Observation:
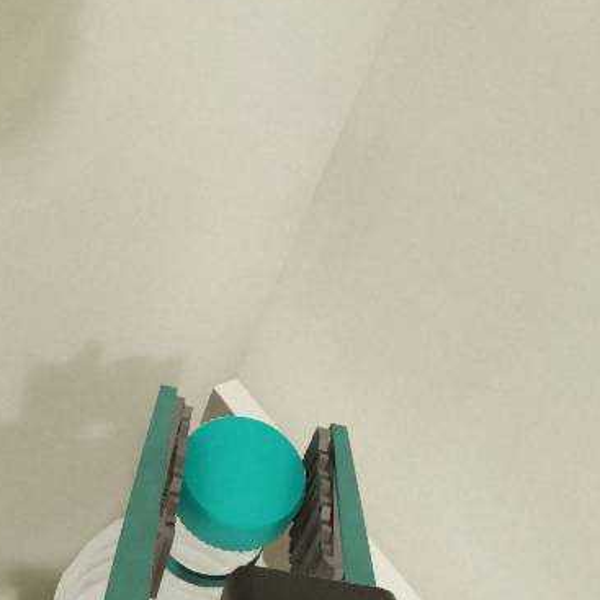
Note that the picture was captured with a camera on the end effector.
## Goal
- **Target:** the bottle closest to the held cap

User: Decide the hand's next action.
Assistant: Tilt the held cap's tail end 8 deg away from the camera, pivoting on its leading end. Move the held cap 1.6 mm left and 2.5 mm toward the camera. Then push it straight on.
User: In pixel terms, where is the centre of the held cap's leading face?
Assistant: [233, 492]
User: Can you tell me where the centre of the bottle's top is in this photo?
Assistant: [220, 505]
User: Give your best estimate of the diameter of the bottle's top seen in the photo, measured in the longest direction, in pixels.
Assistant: 113 px
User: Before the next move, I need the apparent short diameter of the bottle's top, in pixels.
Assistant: 89 px
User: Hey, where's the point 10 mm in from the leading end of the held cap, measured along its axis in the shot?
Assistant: [242, 473]
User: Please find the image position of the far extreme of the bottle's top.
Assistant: [238, 465]
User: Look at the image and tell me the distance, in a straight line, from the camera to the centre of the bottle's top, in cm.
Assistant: 18.0 cm
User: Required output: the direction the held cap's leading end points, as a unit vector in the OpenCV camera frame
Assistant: [-0.29, 0.48, 0.83]
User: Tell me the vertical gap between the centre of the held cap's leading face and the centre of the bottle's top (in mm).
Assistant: 3.5 mm
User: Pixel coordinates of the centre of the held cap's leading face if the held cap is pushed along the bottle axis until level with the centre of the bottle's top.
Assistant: [229, 500]
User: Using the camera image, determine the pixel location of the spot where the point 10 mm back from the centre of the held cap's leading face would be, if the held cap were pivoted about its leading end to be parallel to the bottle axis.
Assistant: [244, 468]
